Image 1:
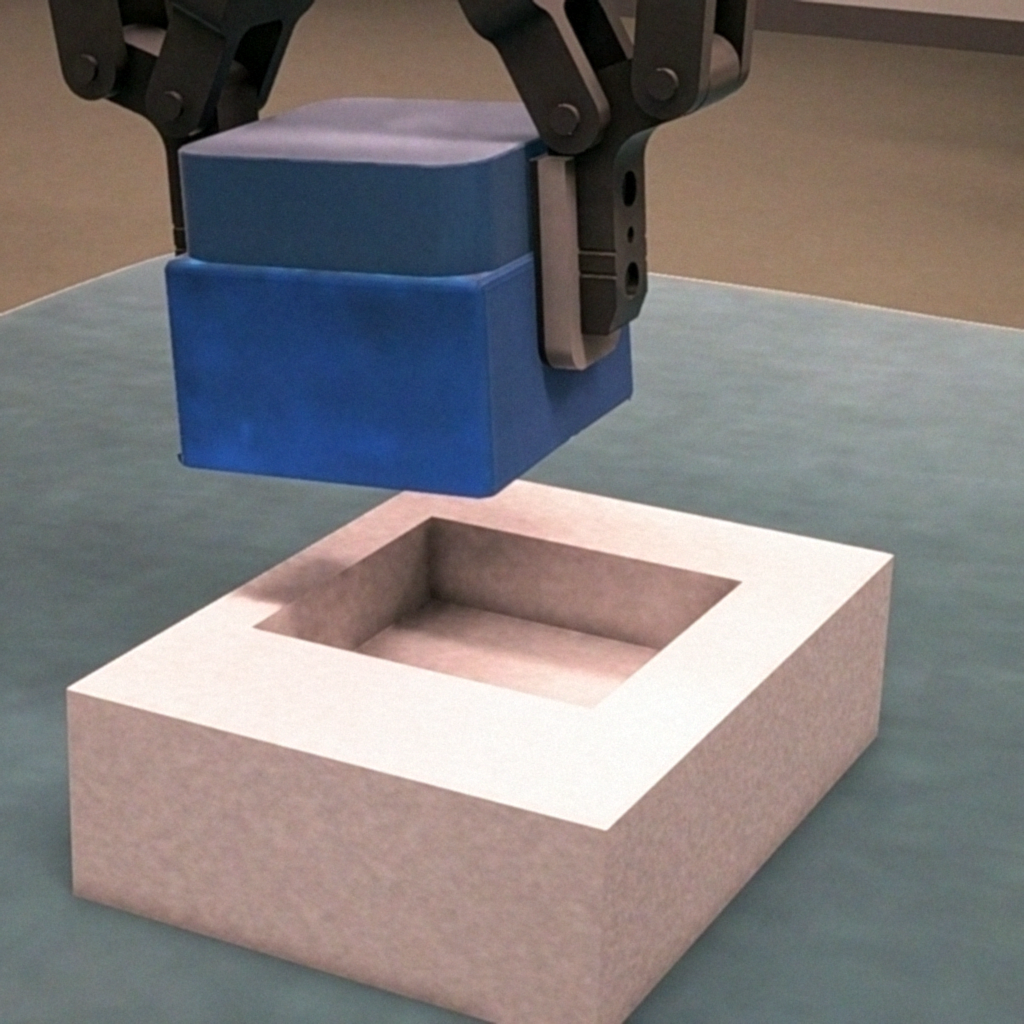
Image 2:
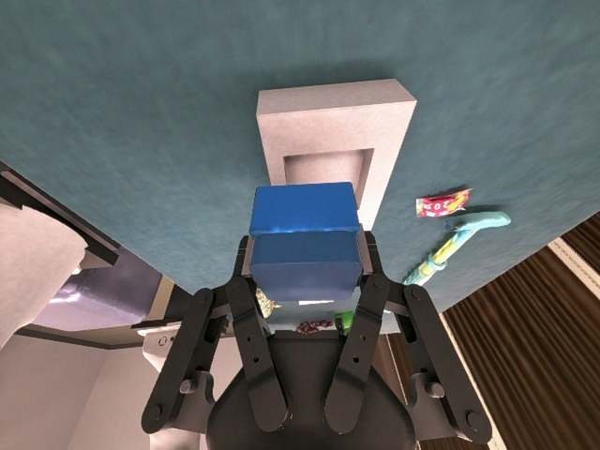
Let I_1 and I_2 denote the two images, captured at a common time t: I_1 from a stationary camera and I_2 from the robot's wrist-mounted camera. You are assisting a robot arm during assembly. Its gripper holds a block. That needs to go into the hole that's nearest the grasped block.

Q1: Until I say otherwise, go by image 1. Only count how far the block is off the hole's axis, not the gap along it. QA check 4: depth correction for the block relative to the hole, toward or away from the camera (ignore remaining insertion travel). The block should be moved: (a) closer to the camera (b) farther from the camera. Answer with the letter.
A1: a

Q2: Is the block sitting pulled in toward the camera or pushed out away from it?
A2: Pushed out away from the camera, 10 mm.

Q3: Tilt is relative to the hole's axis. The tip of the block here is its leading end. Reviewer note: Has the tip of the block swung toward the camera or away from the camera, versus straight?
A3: The tip has swung 2° toward the camera.

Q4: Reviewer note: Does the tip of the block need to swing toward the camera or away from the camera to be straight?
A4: The tip needs to swing 2° away from the camera.

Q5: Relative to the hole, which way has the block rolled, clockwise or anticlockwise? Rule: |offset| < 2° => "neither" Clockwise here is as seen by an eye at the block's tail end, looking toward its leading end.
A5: neither

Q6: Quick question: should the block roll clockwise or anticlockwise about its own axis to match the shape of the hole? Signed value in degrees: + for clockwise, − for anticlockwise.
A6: 1

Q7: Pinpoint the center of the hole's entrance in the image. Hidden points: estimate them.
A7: [504, 603]

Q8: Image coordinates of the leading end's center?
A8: [412, 432]

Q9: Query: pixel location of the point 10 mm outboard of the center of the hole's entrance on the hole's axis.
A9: [506, 553]

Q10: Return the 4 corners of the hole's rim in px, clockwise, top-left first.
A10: [250, 627], [432, 515], [743, 581], [592, 709]

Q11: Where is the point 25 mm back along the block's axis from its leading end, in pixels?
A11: [404, 301]

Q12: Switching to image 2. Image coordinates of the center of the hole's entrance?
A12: [326, 187]

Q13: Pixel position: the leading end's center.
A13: [306, 214]

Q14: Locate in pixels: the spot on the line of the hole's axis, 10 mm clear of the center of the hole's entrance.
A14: [328, 195]

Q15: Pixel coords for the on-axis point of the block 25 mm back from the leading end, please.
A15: [306, 241]

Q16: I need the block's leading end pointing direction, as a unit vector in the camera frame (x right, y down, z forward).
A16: [0.01, -0.80, 0.61]

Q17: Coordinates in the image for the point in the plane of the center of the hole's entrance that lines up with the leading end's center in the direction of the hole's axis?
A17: [302, 188]

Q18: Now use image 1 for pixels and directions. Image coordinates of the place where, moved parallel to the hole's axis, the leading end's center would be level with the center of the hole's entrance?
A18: [409, 581]
